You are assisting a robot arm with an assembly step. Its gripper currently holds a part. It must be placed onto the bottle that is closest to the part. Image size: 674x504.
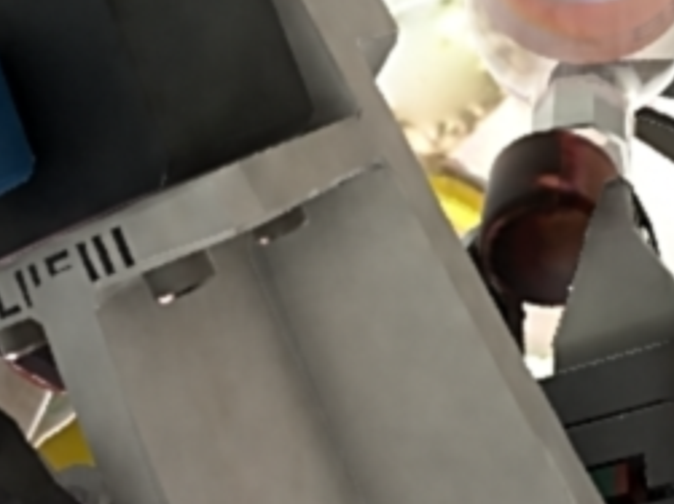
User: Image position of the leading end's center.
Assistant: (554, 186)
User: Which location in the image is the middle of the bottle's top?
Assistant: (580, 165)
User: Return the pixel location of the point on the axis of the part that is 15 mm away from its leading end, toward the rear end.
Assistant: (550, 230)
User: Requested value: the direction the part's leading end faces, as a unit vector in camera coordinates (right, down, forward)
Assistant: [0.05, -0.59, 0.81]
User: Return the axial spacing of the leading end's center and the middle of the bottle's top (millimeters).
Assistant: 8
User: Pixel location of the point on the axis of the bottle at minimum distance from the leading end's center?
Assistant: (579, 188)
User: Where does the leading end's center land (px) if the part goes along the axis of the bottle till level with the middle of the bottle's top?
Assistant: (555, 163)
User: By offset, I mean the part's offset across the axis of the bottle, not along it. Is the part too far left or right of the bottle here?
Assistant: left
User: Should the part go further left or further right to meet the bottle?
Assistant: right
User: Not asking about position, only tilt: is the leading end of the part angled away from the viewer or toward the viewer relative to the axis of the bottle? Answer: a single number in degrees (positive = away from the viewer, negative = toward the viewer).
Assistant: 2
